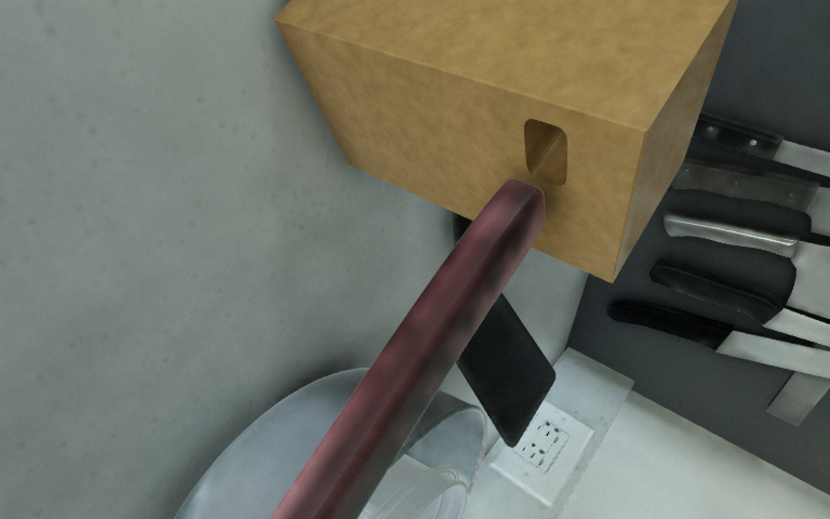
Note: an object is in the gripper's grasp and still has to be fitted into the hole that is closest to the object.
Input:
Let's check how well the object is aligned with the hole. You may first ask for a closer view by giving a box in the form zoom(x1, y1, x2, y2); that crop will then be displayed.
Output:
zoom(320, 100, 730, 510)
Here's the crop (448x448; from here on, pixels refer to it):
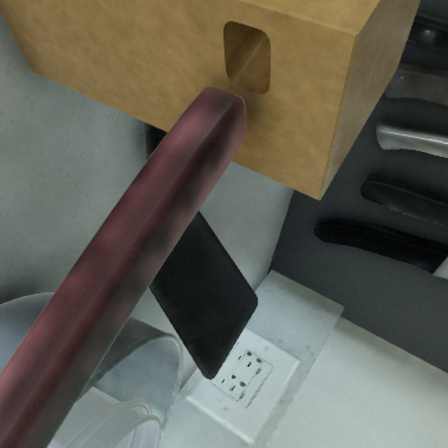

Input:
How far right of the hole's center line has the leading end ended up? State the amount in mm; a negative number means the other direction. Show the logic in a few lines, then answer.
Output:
Leading end at [232, 102], hole at [247, 59]
Gap along the axis ≈ 12.7 mm
Pushed straight in, it lands at [262, 58]
Its miss has a component of 12.6 px right
Scale that way ≈ 4.71 px/mm
Offset = 12.6 / 4.71 = 2.7 mm
Answer: 2.7

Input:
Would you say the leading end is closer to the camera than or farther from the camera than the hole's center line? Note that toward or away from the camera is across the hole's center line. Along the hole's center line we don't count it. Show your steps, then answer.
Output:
Leading end at [232, 102], hole at [247, 59]
Gap along the axis ≈ 12.7 mm
Pushed straight in, it lands at [262, 58]
Its miss has a component of 9.3 px closer to the camera
Scale that way ≈ 2.85 px/mm
Offset = 9.3 / 2.85 = 3.3 mm
Answer: Closer

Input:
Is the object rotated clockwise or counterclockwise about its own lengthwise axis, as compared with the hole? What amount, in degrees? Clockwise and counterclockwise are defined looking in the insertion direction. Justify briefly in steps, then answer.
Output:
Across its leading end, its midline runs from [215, 95] to [250, 110]
Matched to the hole, that would run from [215, 95] to [250, 110]
So it's rolled about 0°
Answer: 0°

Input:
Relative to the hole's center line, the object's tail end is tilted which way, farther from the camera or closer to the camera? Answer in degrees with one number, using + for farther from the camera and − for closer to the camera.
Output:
4

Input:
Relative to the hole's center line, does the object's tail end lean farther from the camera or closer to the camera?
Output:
Farther
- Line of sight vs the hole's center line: 55°
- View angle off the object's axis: 64°
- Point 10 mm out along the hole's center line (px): [223, 93]
